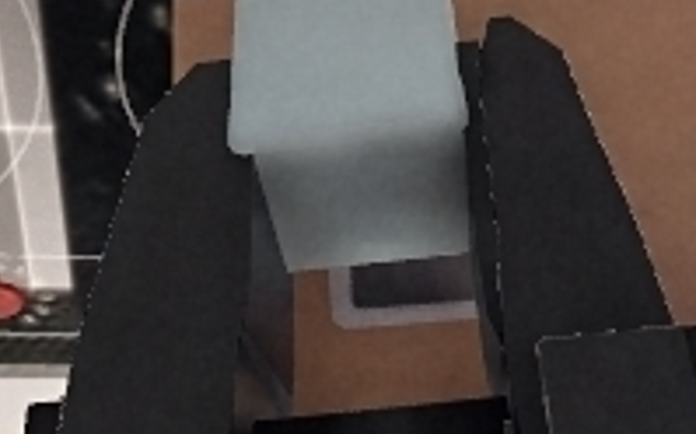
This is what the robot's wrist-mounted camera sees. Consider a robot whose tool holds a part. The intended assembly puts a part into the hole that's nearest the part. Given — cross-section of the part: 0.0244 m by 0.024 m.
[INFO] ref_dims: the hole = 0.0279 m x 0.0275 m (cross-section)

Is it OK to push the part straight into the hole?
Not yet. Tilt the part's tail end 5° to the right and 21° toward the bottom of the picture, pivoting on its leading end. Shift the part 9 mm to the right and 4 mm toward the top of the picture. Then push it straight in.
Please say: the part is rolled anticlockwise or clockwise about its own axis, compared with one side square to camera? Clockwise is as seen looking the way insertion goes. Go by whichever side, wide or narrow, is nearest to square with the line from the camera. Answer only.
Clockwise
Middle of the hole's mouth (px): (437, 208)
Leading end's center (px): (368, 185)
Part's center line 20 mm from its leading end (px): (347, 73)
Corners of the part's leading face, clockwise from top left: (272, 122), (456, 101), (479, 257), (269, 279)
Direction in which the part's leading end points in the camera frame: [0.12, 0.69, 0.72]
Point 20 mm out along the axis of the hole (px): (441, 168)
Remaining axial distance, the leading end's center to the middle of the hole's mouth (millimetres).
Hard to tell when looking along the axis: about 15 to 32 mm. A look from the side would help.
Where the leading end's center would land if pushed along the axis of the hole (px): (375, 237)
